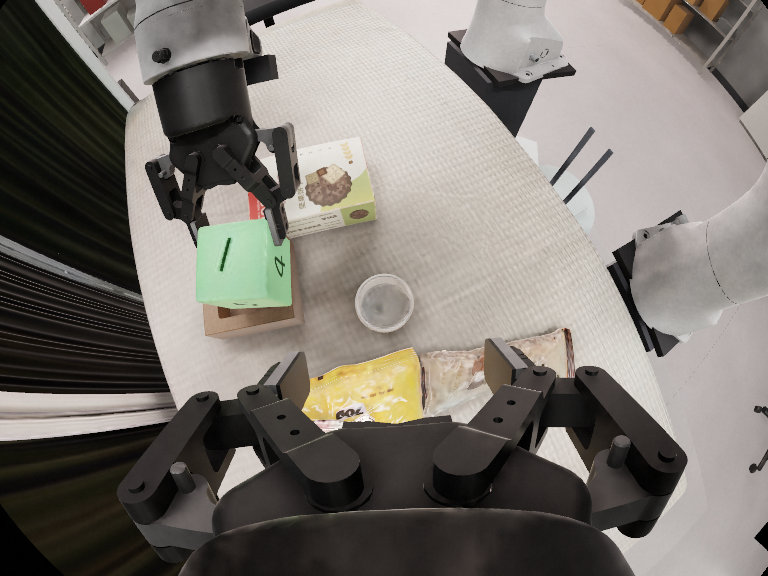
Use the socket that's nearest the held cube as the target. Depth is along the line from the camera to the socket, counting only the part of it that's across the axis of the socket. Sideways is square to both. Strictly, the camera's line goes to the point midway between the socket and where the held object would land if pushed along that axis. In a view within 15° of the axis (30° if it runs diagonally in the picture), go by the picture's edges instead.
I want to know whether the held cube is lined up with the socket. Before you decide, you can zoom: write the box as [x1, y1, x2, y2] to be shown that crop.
[170, 210, 370, 410]
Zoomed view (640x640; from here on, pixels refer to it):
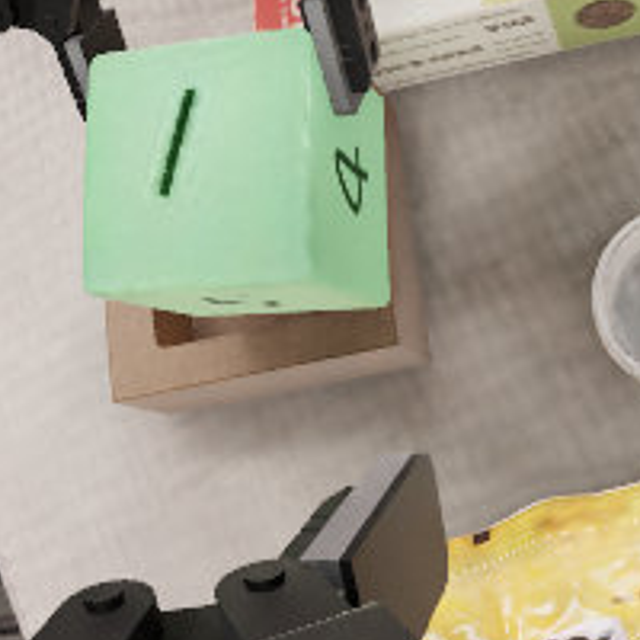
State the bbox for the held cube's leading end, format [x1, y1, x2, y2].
[190, 95, 390, 316]
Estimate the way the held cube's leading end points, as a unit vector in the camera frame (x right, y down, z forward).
[0.03, 0.14, 0.99]
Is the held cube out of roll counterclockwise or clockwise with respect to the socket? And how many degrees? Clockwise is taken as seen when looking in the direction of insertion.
9° clockwise
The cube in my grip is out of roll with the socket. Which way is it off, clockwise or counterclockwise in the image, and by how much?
Clockwise, by 9°.
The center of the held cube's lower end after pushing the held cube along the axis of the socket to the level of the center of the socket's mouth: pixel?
(311, 225)
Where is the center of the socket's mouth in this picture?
(232, 235)
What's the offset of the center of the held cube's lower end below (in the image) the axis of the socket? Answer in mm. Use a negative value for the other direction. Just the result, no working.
-18.3
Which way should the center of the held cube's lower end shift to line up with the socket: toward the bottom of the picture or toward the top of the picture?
down
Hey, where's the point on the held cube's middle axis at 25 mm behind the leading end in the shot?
(254, 192)
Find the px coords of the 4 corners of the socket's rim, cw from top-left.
(140, 167), (316, 120), (337, 311), (152, 350)
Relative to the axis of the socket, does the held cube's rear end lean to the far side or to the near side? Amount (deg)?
3° to the near side
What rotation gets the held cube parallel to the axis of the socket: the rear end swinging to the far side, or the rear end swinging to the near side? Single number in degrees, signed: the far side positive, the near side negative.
3
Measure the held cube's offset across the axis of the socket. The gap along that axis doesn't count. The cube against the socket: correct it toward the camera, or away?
away
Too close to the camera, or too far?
Too close.
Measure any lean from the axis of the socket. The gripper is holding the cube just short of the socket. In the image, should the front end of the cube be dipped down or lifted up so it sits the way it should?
down
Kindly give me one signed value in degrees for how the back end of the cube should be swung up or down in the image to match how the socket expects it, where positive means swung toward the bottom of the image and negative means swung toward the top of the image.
-5°
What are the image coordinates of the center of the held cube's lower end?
(286, 206)
